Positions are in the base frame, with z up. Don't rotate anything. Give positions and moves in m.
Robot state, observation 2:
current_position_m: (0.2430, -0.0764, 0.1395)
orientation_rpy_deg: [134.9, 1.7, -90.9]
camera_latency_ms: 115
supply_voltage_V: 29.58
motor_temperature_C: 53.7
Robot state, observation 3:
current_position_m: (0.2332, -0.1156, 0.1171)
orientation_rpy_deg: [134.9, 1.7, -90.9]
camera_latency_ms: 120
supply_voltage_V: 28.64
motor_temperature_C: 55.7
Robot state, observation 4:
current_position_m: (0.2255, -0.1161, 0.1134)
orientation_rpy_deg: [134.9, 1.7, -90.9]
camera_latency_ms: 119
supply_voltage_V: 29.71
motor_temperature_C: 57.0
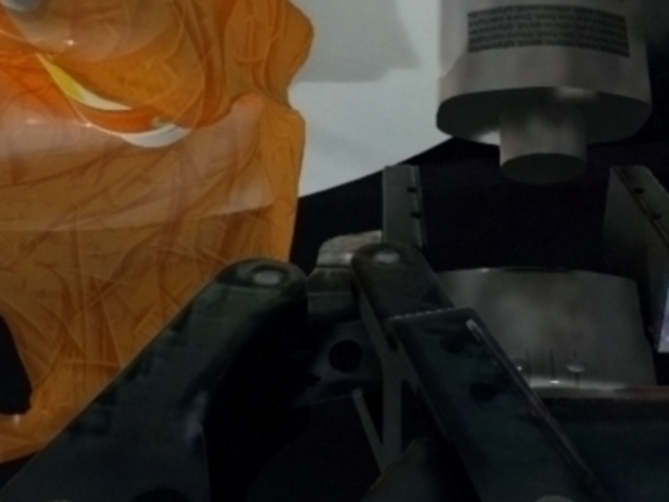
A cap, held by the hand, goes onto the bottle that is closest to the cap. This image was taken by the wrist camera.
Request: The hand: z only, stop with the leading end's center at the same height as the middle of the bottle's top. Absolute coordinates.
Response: (0.2255, -0.1161, 0.0865)
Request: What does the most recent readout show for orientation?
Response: [134.9, 1.7, -90.9]
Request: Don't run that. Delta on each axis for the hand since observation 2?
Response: (-0.0175, -0.0397, -0.0261)
